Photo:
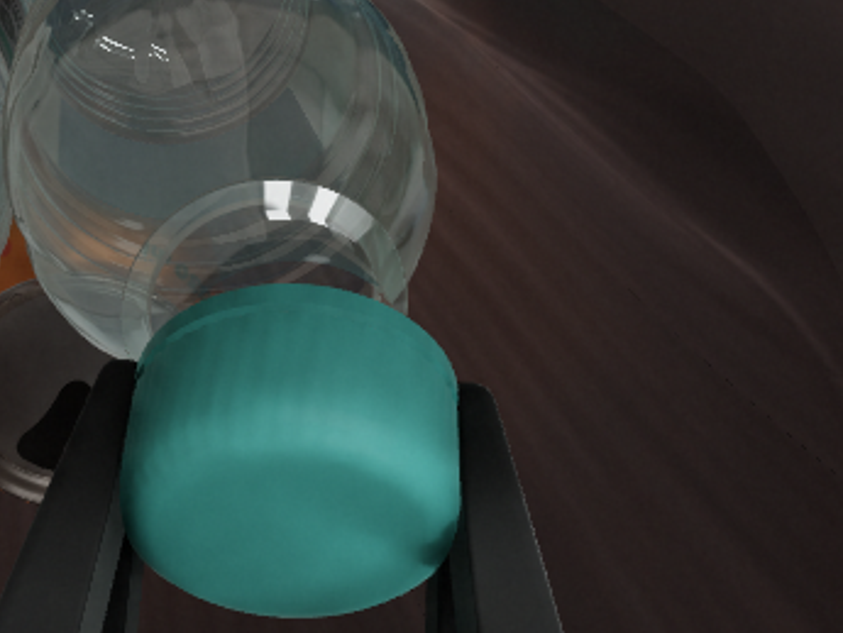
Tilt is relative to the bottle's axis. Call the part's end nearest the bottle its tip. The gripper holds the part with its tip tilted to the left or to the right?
The tip is tilted to the right.

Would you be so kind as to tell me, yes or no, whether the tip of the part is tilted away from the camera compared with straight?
No

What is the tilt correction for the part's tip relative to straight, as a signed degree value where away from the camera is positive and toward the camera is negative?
+13°

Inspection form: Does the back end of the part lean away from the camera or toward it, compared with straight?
The back end leans 13° away from the camera.
